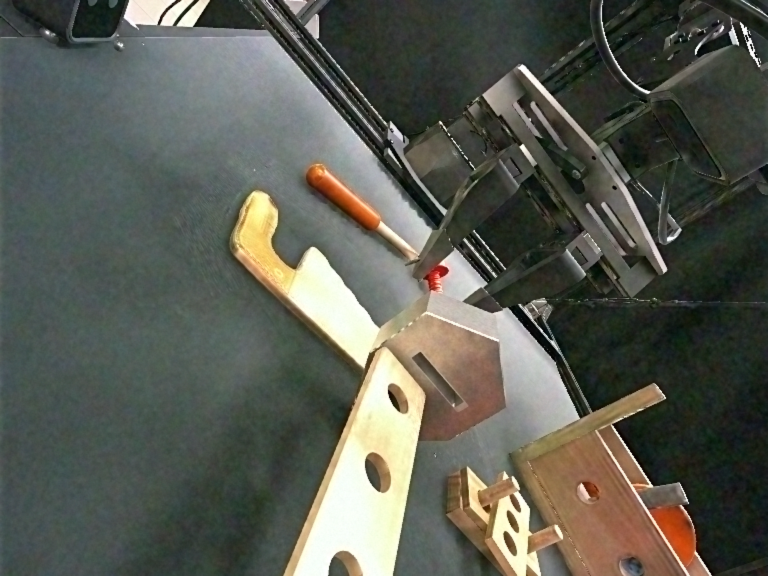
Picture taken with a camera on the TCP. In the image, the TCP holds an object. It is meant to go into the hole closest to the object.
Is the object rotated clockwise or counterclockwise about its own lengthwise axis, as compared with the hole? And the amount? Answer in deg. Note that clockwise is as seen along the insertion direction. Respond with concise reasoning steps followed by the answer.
Across its leading end, its midline runs from (381, 347) to (421, 395)
Matched to the hole, that would run from (380, 347) to (422, 394)
So it's rolled about 2° clockwise
=> 2° clockwise
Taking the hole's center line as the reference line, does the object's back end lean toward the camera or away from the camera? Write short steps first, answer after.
Leading end at (401, 371)
50 mm back along its center line: (377, 456)
If it were straight, that would be at (379, 449)
The difference has a component of 7.2 px away from the camera
At about 2.47 px/mm, that's 7.2 / 2.47 = 2.9 mm
Its back end leans asin(2.9 / 50) = 3° that way, so its leading end points toward the camera
=> away
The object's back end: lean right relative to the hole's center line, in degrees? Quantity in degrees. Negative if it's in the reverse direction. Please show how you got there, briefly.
Leading end at (401, 371)
50 mm back along its center line: (377, 456)
If it were straight, that would be at (379, 449)
The difference has a component of 0.9 px left
At about 3.07 px/mm, that's 0.9 / 3.07 = 0.3 mm
Its back end leans asin(0.3 / 50) = 0° that way
=> 0
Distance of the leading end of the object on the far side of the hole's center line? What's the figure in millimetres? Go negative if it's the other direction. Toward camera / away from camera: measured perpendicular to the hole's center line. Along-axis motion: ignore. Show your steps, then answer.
Leading end at (401, 371), hole at (437, 380)
Gap along the axis ≈ 2.3 mm
Pushed straight in, it lands at (402, 369)
Its miss has a component of 2.9 px toward the camera
Scale that way ≈ 2.01 px/mm
Offset = 2.9 / 2.01 = 1.4 mm
=> -1.4
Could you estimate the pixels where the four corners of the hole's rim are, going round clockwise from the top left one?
(411, 357), (420, 351), (464, 401), (454, 407)
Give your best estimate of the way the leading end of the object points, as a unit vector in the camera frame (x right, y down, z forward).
[0.19, -0.38, 0.90]
